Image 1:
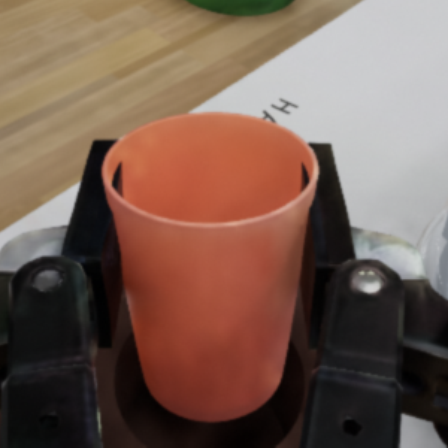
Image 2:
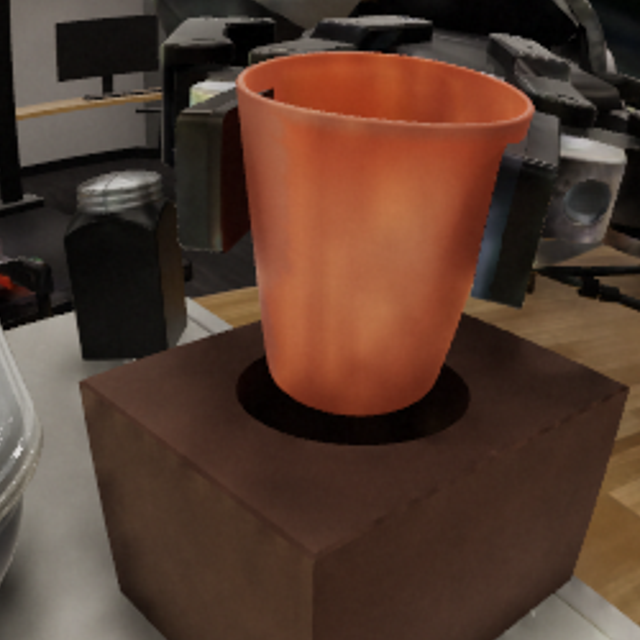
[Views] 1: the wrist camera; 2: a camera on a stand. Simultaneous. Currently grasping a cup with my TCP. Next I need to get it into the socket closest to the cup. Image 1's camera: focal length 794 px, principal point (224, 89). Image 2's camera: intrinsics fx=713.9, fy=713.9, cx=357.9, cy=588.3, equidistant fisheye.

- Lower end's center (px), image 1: (213, 369)
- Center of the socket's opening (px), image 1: (210, 375)
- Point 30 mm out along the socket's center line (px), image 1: (221, 287)
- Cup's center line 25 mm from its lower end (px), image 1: (212, 276)
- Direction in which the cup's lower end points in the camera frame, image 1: [0.01, 0.90, 0.43]
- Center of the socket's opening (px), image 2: (353, 384)
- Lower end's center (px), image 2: (353, 365)
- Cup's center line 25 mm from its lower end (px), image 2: (367, 243)
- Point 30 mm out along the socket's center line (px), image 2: (363, 223)
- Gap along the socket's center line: 3.5 mm
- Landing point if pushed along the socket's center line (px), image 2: (352, 382)
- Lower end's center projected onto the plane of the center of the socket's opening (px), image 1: (212, 378)
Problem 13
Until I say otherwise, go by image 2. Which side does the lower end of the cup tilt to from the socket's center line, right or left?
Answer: Left
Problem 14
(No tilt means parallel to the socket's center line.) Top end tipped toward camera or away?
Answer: toward
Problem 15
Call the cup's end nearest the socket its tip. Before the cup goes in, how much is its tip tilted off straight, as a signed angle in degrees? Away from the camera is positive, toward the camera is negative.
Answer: +12°
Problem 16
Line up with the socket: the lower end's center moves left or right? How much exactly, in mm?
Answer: Right, 0.4 mm
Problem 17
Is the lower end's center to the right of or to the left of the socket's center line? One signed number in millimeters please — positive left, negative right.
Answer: 0.4
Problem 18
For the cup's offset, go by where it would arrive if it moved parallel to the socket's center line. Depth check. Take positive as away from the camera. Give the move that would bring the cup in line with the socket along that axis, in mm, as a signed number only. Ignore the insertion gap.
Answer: -0.9
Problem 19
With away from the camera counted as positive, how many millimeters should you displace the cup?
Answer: -0.9 mm
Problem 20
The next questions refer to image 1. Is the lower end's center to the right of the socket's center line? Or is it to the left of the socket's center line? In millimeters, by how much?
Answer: Right, 0.6 mm
